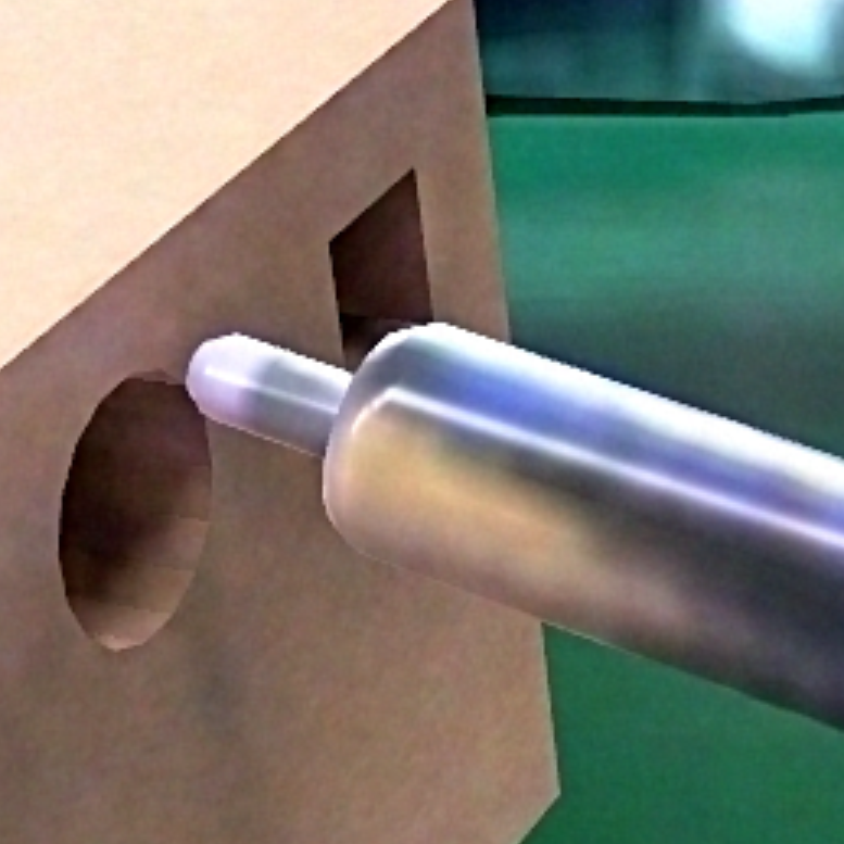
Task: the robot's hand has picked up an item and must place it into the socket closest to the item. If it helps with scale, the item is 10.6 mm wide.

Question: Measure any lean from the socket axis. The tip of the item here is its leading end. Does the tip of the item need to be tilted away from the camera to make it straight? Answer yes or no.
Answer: yes
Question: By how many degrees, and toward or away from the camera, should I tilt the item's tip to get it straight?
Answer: 5 degrees, away from the camera.
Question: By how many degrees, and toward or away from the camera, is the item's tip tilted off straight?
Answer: 5 degrees, toward the camera.
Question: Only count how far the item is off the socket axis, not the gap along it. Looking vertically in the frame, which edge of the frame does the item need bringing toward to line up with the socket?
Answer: The bottom edge
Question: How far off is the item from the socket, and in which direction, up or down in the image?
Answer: 7 mm up
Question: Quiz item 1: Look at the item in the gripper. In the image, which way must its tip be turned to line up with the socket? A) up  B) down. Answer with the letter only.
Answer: B
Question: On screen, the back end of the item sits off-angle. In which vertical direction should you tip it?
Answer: Up
